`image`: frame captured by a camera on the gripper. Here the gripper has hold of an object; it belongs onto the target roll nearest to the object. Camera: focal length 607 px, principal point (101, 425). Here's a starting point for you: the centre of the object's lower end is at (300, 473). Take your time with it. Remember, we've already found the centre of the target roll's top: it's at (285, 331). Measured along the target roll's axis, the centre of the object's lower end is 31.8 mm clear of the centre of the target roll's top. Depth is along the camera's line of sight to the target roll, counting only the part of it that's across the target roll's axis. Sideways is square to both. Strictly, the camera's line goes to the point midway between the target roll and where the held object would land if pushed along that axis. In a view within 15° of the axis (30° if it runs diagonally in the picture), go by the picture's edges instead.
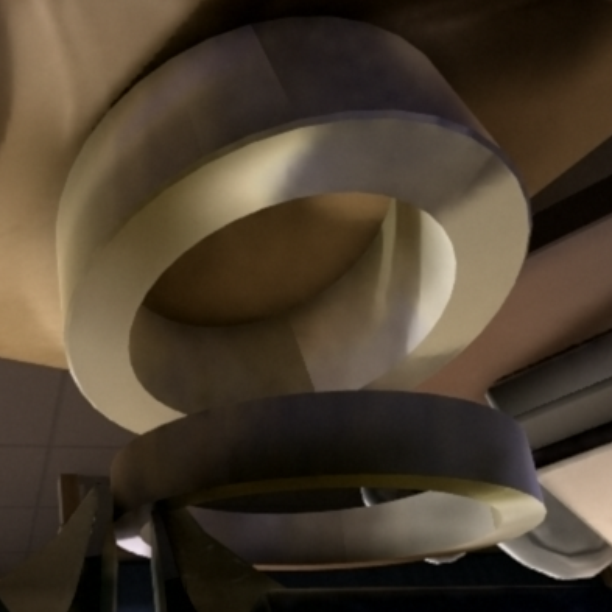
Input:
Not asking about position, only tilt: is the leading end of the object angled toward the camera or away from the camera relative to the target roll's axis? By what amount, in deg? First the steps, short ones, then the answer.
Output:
If it were straight, the object would be seen about 64° from end-on
It's seen about 72° from end-on
Its tail end leans 72 - 64 = 8° away from the camera, so its leading end points toward the camera
=> 8° toward

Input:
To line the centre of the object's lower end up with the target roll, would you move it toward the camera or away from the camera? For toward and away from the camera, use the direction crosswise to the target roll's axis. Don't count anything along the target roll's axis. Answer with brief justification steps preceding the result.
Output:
Leading end at (300, 473), target roll at (285, 331)
Gap along the axis ≈ 31.8 mm
Pushed straight on, it lands at (266, 369)
Its miss has a component of 30.1 px away from the camera
Scale that way ≈ 2.35 px/mm
Offset = 30.1 / 2.35 = 12.8 mm
=> Toward

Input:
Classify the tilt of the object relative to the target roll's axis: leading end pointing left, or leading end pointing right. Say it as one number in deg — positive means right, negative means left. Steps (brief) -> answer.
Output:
Leading end at (300, 473)
10 mm back along its center line: (304, 514)
If it were straight, that would be at (312, 511)
The difference has a component of 8.6 px left
At about 4.53 px/mm, that's 8.6 / 4.53 = 1.9 mm
Its tail end leans asin(1.9 / 10) = 11° that way, so its leading end points right
=> 11

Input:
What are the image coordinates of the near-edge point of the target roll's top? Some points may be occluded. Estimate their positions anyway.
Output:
(229, 146)

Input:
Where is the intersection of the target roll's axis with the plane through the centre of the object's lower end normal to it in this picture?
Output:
(324, 439)
